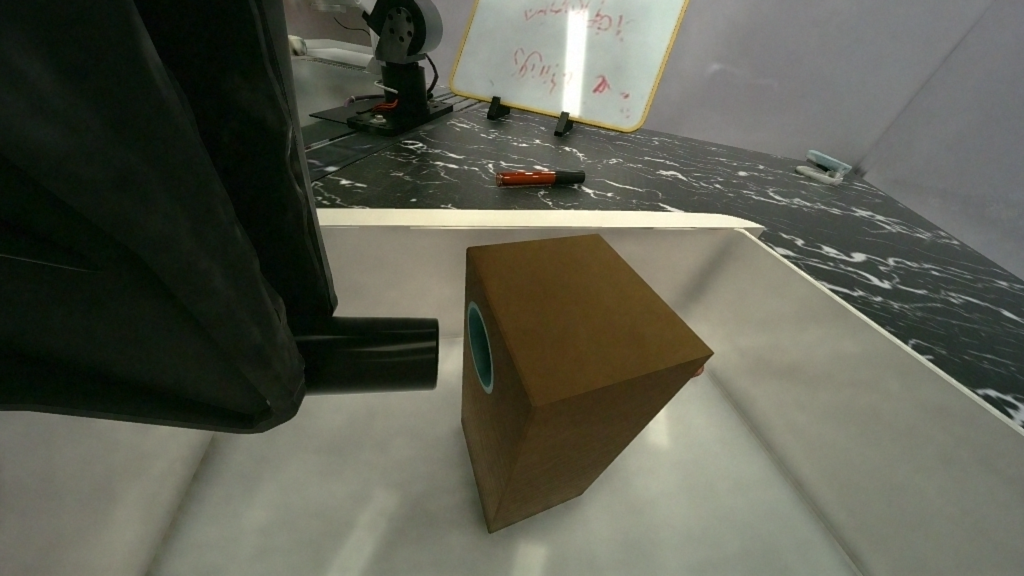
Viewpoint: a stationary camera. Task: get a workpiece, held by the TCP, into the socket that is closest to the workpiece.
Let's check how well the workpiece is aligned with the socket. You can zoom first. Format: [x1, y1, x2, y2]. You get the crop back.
[280, 230, 550, 500]
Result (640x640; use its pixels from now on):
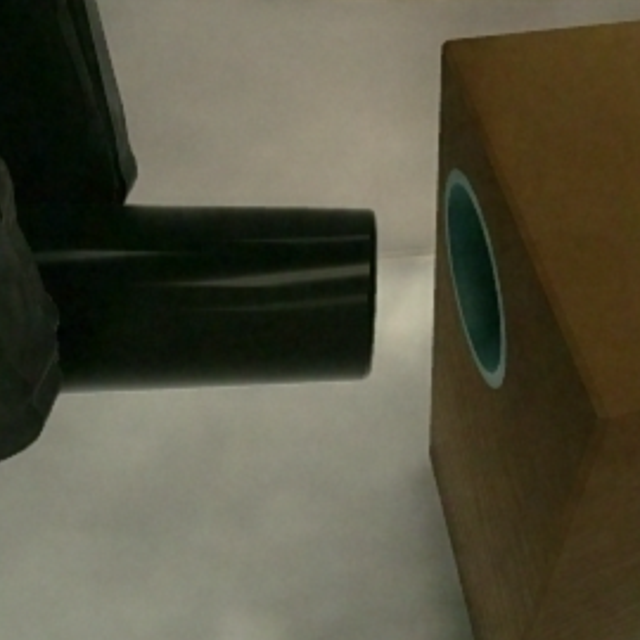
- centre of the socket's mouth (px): (471, 276)
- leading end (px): (373, 292)
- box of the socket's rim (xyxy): [448, 182, 501, 373]
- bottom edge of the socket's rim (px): (490, 373)
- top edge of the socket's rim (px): (454, 183)
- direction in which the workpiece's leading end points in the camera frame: [0.96, 0.04, 0.27]
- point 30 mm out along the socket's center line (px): (141, 347)
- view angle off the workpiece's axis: 88°
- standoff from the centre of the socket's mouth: 10 mm
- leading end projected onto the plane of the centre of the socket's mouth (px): (477, 270)
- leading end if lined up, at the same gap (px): (371, 298)
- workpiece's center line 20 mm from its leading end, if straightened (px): (131, 344)

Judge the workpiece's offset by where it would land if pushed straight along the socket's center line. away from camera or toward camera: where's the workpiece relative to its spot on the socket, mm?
toward camera, 3 mm

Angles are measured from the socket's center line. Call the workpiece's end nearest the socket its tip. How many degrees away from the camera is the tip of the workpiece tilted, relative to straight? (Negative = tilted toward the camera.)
-2°

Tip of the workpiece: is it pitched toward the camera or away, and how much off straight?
Toward, 2°
